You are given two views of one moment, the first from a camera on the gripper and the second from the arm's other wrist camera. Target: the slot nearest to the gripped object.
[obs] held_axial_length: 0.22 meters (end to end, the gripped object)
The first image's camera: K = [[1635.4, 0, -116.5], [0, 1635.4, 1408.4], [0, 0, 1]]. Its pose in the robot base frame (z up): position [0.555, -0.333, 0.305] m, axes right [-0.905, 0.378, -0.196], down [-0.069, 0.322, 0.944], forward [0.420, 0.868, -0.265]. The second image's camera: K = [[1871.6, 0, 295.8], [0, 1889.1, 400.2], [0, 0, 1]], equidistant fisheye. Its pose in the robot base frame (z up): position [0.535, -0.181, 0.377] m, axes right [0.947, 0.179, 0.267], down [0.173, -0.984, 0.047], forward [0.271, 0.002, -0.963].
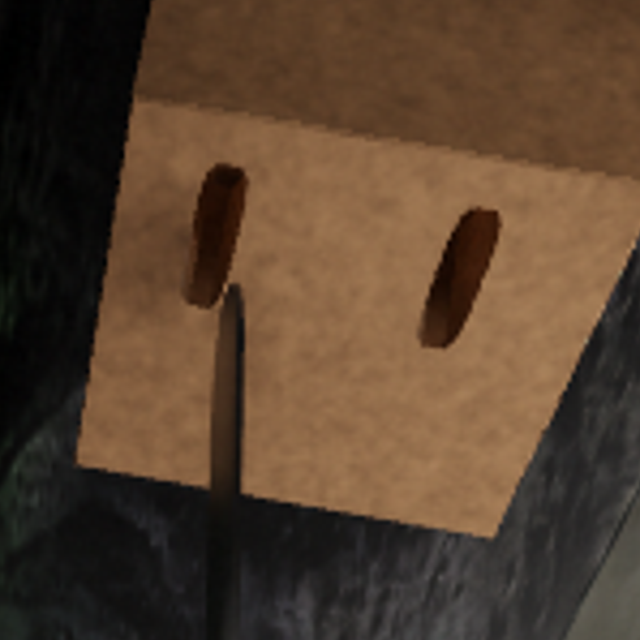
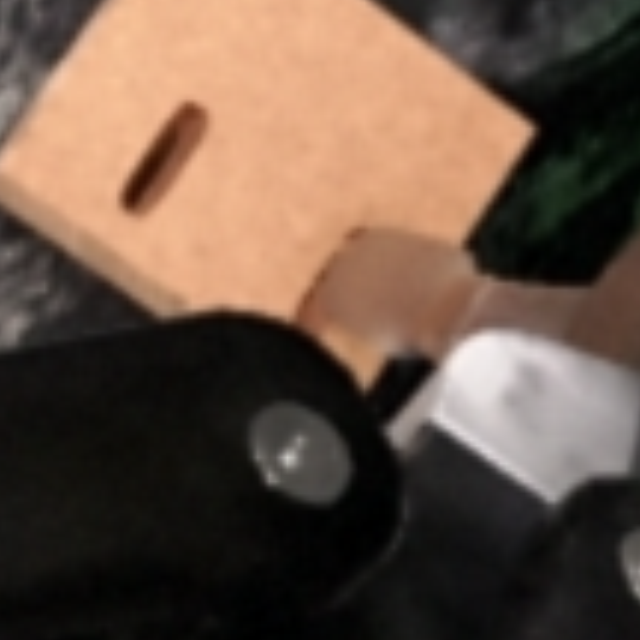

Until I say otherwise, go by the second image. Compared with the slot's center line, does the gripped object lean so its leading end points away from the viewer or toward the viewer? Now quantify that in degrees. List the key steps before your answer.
Leading end at (338, 264)
50 mm back along its center line: (380, 287)
If it were straight, that would be at (440, 256)
The difference has a component of 59.7 px toward the viewer
At about 6.7 px/mm, that's 59.7 / 6.7 = 8.9 mm
Its back end leans asin(8.9 / 50) = 10° that way, so its leading end points away from the viewer
Answer: Away, 10°

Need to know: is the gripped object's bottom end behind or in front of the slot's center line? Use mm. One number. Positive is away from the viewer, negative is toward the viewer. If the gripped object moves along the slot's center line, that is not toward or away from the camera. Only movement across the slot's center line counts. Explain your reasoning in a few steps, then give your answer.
The second image: leading end at (338, 264), slot at (335, 283)
The first image: leading end at (228, 306), slot at (213, 239)
Let g be the gap along the axis, d the offset away from the second image's camera, and s the offset downward in the second image
s ≈ -3.2 mm
In the second image it looks 0.7 mm out along the axis: 0.29 g + 0.96 d + 0.02 s = 0.7
In the first image it looks 7.6 mm out along the axis: 0.62 g + 0.47 d - 0.63 s = 7.6
Solving: g = 10.9 mm, d = -2.5 mm
Answer: -2.5

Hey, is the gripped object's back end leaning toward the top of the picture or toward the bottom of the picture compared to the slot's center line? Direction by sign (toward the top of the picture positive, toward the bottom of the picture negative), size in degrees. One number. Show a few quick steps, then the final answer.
Leading end at (338, 264)
50 mm back along its center line: (380, 287)
If it were straight, that would be at (440, 256)
The difference has a component of 27.8 px toward the bottom of the picture
At about 7.16 px/mm, that's 27.8 / 7.16 = 3.9 mm
Its back end leans asin(3.9 / 50) = 4° that way, so its leading end points toward the top of the picture
Answer: -4
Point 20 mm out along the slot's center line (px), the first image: (193, 343)
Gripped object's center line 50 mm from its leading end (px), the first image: (225, 533)
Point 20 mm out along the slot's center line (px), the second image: (371, 282)
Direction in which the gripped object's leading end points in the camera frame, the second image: [-0.09, -0.14, 0.99]
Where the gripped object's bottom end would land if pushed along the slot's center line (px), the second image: (320, 265)
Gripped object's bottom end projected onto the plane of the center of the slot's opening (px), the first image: (238, 250)

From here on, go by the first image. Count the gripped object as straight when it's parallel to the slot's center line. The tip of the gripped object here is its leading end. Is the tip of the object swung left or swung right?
It's swung left.

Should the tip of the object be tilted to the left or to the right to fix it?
The tip should be tilted to the right.
